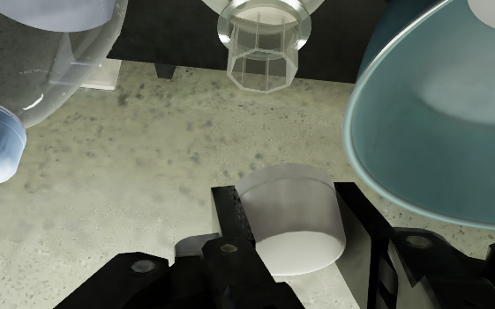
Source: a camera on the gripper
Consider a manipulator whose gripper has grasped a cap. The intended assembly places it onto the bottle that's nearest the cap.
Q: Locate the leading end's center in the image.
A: (282, 192)

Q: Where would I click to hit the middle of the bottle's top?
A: (261, 71)

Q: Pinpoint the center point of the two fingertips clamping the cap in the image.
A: (280, 215)

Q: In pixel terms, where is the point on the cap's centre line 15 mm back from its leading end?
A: (290, 238)

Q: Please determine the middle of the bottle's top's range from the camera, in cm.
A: 19.8 cm

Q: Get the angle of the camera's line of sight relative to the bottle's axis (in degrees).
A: 50°

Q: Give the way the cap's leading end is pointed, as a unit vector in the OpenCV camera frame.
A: [-0.02, -0.78, 0.62]

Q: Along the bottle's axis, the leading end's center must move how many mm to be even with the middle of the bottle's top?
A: 47.0 mm

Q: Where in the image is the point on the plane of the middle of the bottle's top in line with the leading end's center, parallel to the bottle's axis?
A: (284, 67)

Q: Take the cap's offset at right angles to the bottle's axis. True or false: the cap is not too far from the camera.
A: True

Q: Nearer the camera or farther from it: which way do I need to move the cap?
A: Farther from it.

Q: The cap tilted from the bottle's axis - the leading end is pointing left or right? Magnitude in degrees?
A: left, 9°

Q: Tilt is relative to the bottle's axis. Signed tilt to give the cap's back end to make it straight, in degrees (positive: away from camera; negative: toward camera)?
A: +5°
